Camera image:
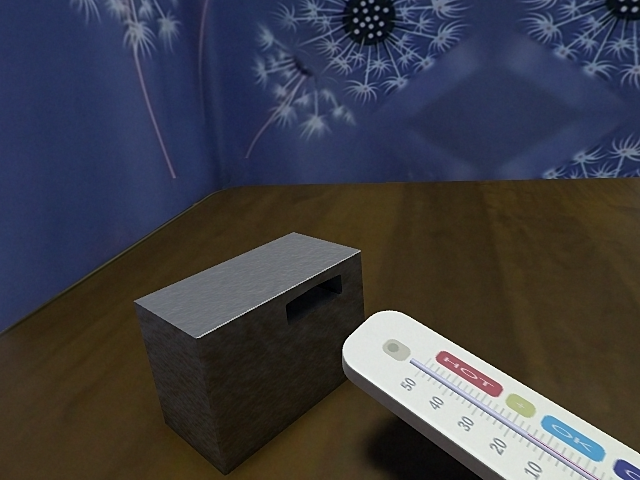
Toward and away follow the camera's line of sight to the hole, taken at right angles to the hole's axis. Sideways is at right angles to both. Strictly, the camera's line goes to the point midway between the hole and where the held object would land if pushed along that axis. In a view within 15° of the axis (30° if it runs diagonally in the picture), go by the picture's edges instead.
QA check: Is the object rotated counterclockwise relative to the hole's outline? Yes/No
Yes
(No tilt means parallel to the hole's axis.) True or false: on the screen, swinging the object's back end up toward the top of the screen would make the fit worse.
False
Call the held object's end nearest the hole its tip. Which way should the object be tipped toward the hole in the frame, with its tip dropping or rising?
dropping
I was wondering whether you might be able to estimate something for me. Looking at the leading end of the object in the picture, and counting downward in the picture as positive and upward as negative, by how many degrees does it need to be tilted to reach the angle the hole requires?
+10.2°
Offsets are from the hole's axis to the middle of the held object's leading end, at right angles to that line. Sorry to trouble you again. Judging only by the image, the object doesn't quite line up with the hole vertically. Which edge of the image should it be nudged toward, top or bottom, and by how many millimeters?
Top, 6 mm
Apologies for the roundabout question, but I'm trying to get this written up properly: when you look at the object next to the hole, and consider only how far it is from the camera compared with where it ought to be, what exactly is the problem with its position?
It's too close to the camera
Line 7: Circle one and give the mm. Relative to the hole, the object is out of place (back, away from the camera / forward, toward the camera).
Forward, toward the camera, 5 mm
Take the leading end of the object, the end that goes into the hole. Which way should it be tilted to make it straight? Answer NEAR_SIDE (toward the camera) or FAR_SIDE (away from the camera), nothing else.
FAR_SIDE
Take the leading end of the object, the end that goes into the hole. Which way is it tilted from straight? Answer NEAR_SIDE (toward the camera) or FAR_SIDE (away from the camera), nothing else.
NEAR_SIDE
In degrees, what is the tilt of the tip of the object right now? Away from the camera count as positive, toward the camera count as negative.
-9.9°
